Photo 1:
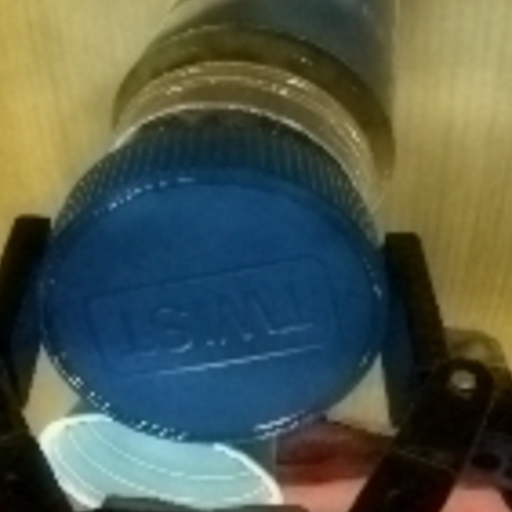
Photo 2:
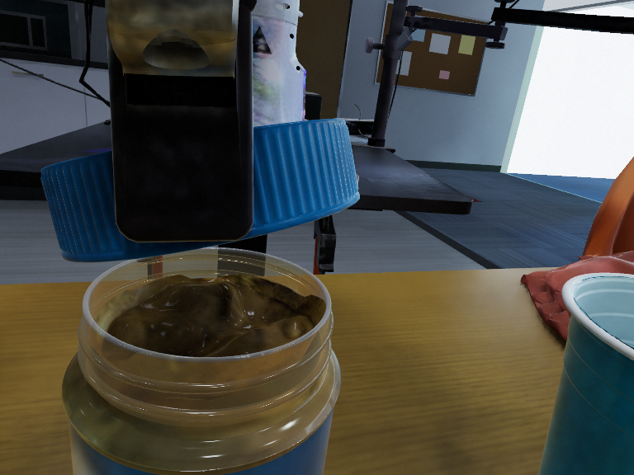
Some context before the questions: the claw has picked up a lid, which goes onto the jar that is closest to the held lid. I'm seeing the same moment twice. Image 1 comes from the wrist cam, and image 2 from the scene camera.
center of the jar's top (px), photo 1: [230, 211]
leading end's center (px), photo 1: [213, 272]
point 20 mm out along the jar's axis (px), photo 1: [210, 271]
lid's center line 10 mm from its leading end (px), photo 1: [212, 298]
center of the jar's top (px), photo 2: [215, 289]
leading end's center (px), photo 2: [220, 220]
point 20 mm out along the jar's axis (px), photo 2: [218, 219]
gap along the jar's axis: 19.4 mm
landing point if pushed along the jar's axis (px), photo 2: [217, 288]
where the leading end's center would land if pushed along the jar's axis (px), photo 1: [232, 213]

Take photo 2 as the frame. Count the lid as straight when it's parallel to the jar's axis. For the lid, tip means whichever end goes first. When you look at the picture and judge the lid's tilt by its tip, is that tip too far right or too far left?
The tip is too far right.

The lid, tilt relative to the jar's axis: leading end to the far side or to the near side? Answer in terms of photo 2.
near side
